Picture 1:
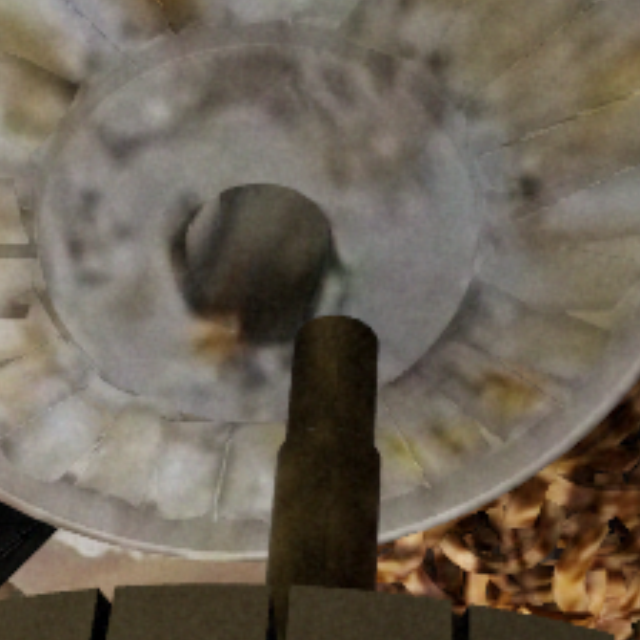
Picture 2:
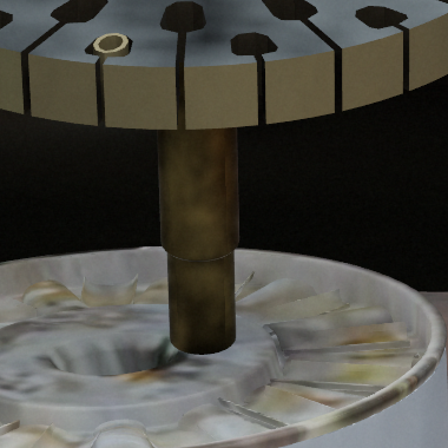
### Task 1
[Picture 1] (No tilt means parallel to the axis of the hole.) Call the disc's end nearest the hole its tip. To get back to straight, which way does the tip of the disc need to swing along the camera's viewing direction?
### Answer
Away from the camera
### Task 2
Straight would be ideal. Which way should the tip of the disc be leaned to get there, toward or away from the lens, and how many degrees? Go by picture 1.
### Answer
Away from the lens, 9°
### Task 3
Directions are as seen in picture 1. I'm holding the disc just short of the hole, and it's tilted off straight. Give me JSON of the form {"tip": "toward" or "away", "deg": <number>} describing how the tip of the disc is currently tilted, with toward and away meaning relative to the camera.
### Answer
{"tip": "toward", "deg": 9}
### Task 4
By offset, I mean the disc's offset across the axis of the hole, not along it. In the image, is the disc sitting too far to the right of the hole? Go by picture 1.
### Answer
Yes
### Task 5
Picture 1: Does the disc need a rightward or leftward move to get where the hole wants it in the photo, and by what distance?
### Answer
Leftward, 10.4 mm
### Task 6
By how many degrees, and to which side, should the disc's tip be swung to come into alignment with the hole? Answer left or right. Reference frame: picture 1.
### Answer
8 degrees, left
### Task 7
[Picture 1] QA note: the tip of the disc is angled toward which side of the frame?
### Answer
Right
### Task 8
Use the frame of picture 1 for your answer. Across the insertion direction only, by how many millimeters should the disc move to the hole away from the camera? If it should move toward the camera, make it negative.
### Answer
-14.6 mm
